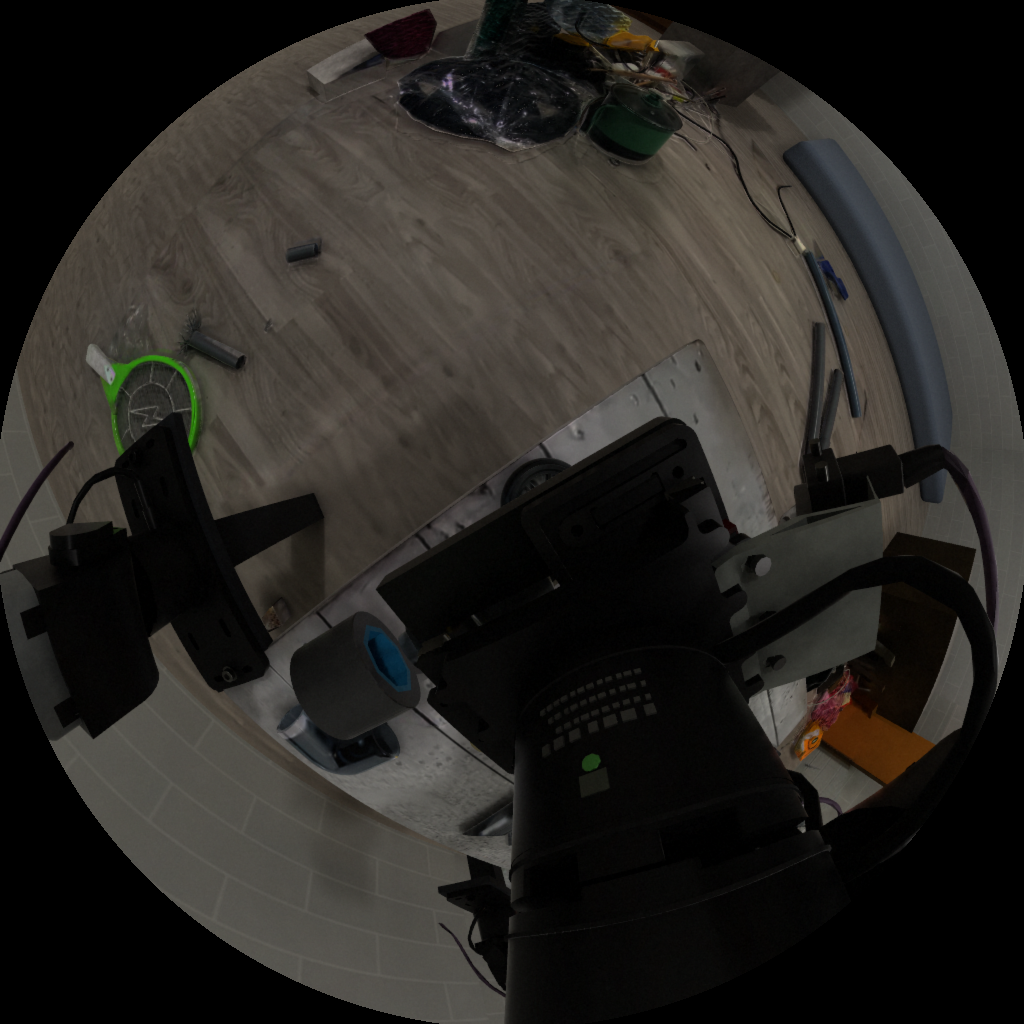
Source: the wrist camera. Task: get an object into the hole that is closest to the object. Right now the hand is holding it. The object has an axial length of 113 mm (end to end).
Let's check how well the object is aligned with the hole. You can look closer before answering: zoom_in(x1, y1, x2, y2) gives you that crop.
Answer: zoom_in(310, 600, 460, 750)
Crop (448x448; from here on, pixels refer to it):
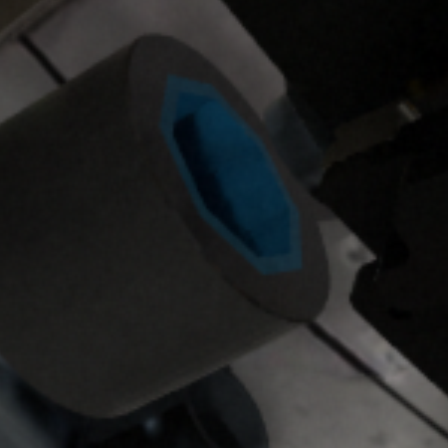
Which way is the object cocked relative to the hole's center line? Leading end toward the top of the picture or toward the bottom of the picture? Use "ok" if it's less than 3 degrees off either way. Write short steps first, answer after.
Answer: Leading end at (303, 157)
10 mm back along its center line: (350, 124)
If it were straight, that would be at (352, 128)
The difference has a component of 4.9 px toward the top of the picture
At about 6.1 px/mm, that's 4.9 / 6.1 = 0.8 mm
Its tail end leans asin(0.8 / 10) = 5° that way, so its leading end points toward the bottom of the picture
Answer: down
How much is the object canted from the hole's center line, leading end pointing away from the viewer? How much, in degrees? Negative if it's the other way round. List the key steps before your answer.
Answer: Leading end at (303, 157)
10 mm back along its center line: (350, 124)
If it were straight, that would be at (352, 128)
The difference has a component of 0.6 px away from the viewer
At about 1.62 px/mm, that's 0.6 / 1.62 = 0.4 mm
Its tail end leans asin(0.4 / 10) = 2° that way, so its leading end points toward the viewer
Answer: -2
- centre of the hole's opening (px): (234, 174)
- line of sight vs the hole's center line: 68 degrees
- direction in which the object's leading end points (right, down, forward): [-0.79, 0.58, -0.17]
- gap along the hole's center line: 12.3 mm
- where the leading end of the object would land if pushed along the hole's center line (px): (245, 190)
